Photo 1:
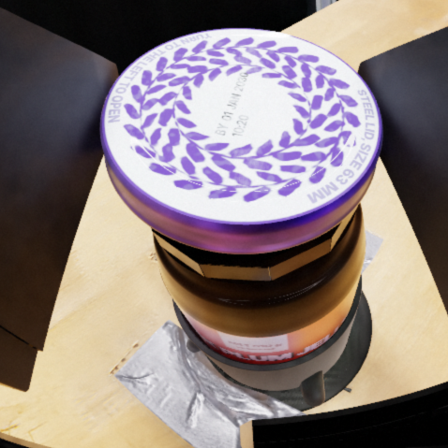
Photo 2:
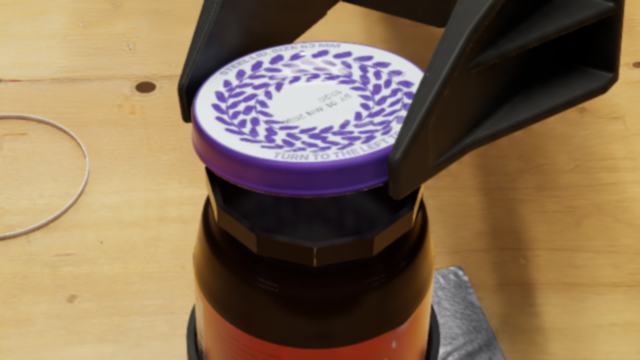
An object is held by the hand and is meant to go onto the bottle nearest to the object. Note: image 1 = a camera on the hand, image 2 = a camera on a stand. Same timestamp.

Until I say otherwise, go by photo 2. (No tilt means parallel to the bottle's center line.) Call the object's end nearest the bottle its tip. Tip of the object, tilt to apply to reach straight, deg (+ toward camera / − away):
-9°
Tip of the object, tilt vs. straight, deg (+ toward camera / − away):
9°
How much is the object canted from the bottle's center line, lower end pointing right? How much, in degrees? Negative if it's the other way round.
4
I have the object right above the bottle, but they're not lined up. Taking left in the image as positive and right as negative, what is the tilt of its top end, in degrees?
4°
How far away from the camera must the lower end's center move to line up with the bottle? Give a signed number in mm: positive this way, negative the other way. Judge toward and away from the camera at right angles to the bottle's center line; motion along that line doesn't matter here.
-0.1
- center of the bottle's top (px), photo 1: (247, 169)
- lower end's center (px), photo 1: (241, 128)
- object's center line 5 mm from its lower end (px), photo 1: (241, 113)
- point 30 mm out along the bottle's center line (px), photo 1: (232, 76)
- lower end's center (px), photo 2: (316, 127)
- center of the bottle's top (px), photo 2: (315, 169)
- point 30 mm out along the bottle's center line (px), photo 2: (317, 83)
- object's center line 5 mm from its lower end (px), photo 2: (315, 111)
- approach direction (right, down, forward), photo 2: [-0.02, 0.74, 0.68]
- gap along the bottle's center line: 14.9 mm
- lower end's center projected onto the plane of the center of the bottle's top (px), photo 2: (315, 168)
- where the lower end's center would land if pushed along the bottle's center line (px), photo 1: (248, 169)
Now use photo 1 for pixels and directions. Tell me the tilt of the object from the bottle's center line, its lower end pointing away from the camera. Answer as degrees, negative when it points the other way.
5
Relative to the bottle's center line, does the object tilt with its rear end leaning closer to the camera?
yes
